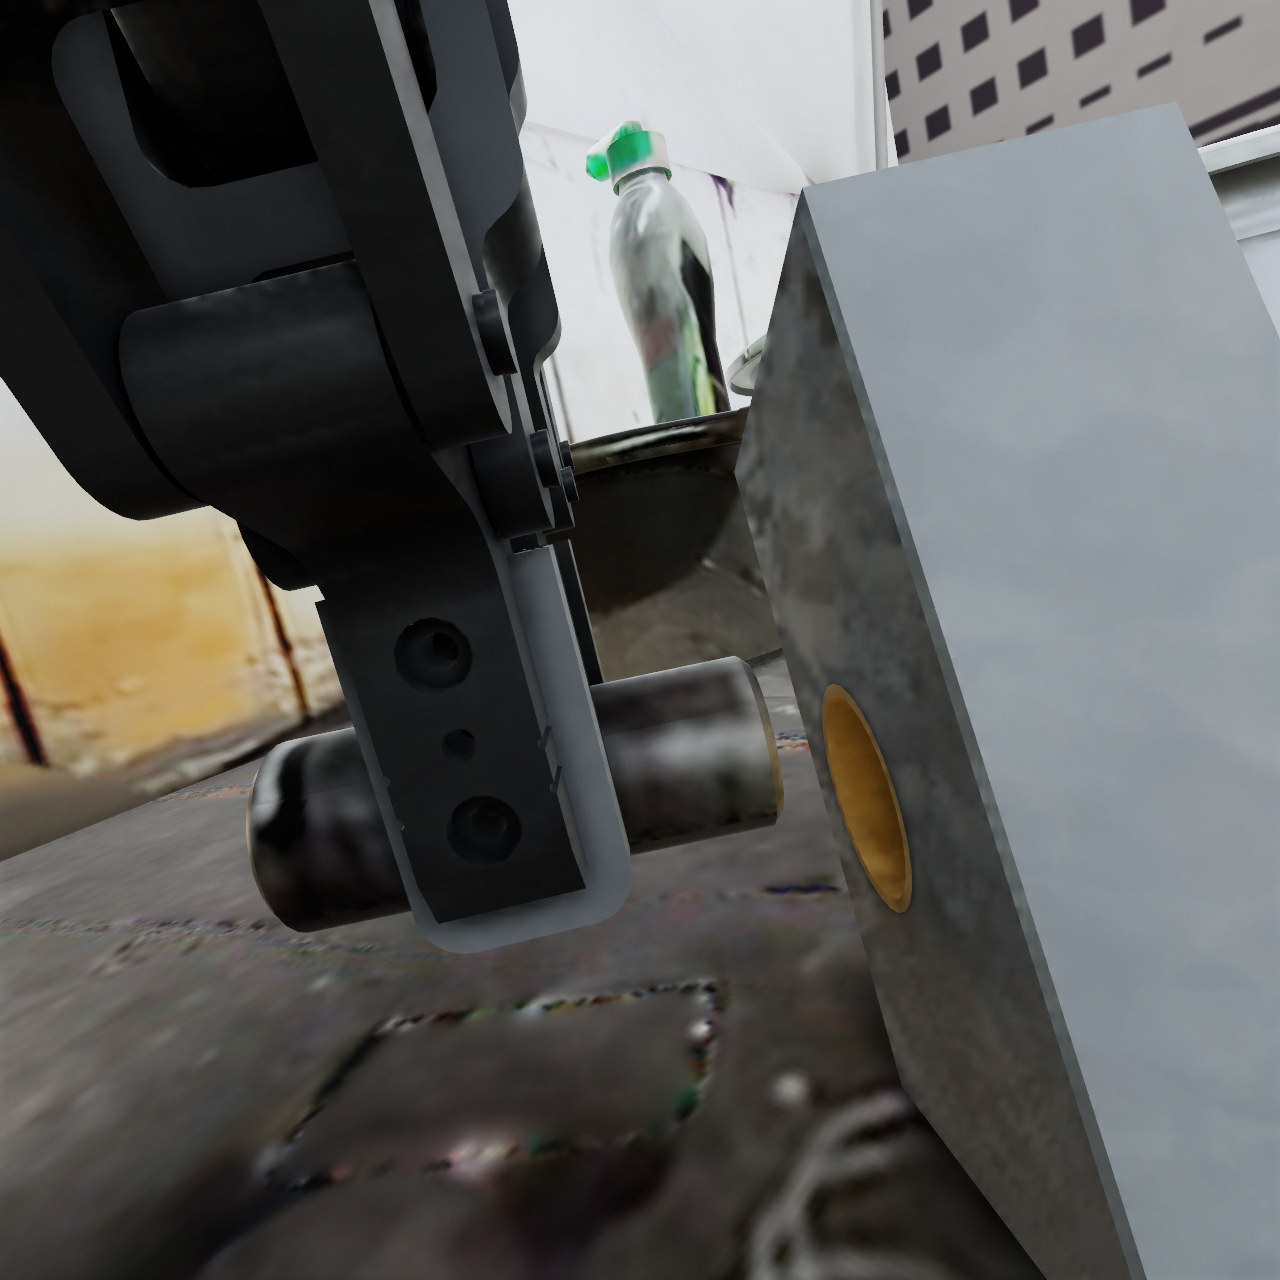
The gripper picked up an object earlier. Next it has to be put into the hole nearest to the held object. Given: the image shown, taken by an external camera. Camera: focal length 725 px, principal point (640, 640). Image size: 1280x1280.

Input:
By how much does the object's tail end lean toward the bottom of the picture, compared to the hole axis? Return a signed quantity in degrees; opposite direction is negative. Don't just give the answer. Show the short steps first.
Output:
Leading end at (762, 737)
50 mm back along its center line: (363, 821)
If it were straight, that would be at (365, 831)
The difference has a component of 10.2 px toward the top of the picture
At about 8.29 px/mm, that's 10.2 / 8.29 = 1.2 mm
Its tail end leans asin(1.2 / 50) = 1° that way, so its leading end points toward the bottom of the picture
So: -1
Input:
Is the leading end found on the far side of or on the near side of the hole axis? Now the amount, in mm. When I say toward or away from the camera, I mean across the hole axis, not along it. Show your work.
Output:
Leading end at (762, 737), hole at (861, 794)
Gap along the axis ≈ 7.7 mm
Pushed straight in, it lands at (823, 722)
Its miss has a component of 16.4 px to the far side
Scale that way ≈ 2.03 px/mm
Offset = 16.4 / 2.03 = 8.1 mm
So: Far side, 8.1 mm
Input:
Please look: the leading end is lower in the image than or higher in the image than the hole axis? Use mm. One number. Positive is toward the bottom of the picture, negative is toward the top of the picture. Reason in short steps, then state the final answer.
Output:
Leading end at (762, 737), hole at (861, 794)
Gap along the axis ≈ 7.7 mm
Pushed straight in, it lands at (823, 722)
Its miss has a component of 78.4 px toward the top of the picture
Scale that way ≈ 8.81 px/mm
Offset = 78.4 / 8.81 = 8.9 mm
So: -8.9
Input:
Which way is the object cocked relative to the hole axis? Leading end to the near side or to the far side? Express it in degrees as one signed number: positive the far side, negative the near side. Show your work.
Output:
Leading end at (762, 737)
50 mm back along its center line: (363, 821)
If it were straight, that would be at (365, 831)
The difference has a component of 1.2 px to the near side
At about 3.39 px/mm, that's 1.2 / 3.39 = 0.4 mm
Its tail end leans asin(0.4 / 50) = 0° that way
So: 0
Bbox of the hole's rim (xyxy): [826, 696, 905, 899]
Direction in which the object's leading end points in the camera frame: [0.98, -0.20, 0.01]
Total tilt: 1°
